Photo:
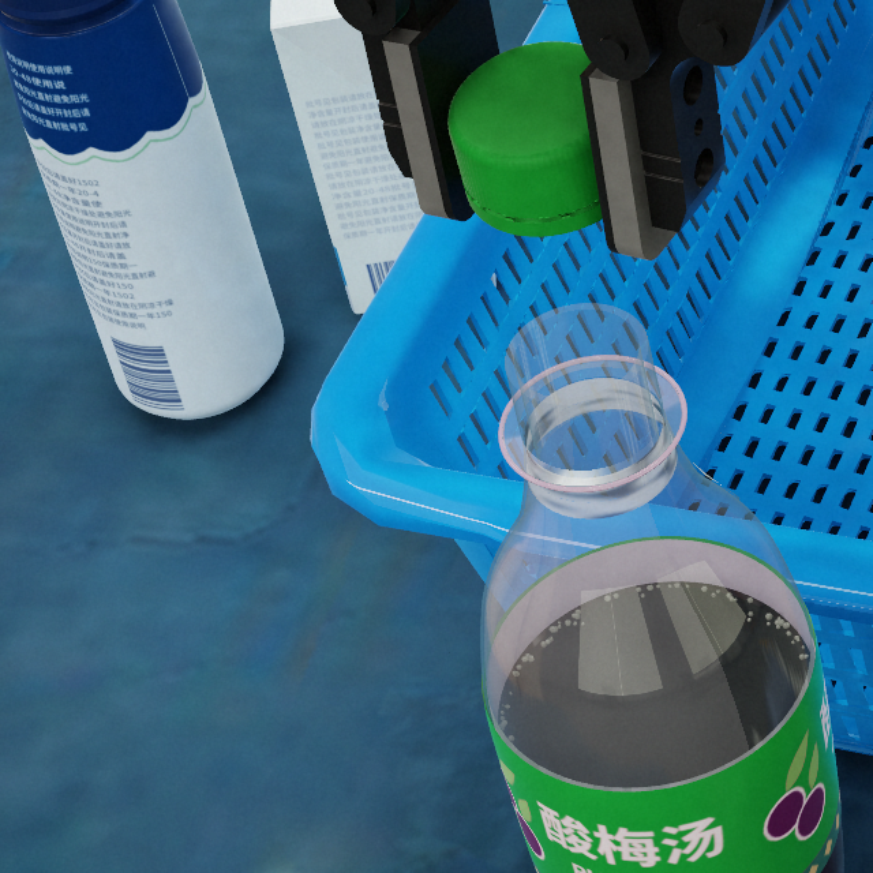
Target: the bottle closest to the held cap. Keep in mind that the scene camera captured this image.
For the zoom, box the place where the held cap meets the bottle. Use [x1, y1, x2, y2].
[310, 10, 800, 500]
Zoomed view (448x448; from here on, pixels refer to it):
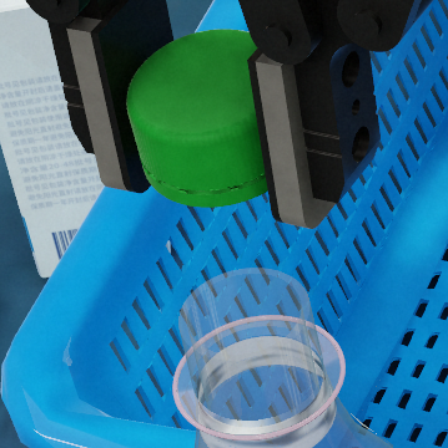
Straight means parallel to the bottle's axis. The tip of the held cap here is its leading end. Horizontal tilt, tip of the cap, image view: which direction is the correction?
Left
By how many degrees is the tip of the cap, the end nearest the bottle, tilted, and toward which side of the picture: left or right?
3° to the right
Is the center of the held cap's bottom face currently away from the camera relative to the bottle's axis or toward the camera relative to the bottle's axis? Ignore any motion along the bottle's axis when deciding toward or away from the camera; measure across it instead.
Away
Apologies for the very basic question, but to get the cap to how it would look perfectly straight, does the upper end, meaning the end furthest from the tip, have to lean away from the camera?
Yes
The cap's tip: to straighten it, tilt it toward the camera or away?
Toward, by 2°.
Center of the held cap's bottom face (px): [225, 148]
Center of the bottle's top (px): [243, 313]
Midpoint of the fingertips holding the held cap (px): [227, 152]
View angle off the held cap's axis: 48 deg
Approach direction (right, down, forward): [0.19, 0.70, 0.69]
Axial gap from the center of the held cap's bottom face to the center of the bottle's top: 31.3 mm
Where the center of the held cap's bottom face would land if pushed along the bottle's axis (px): [253, 273]
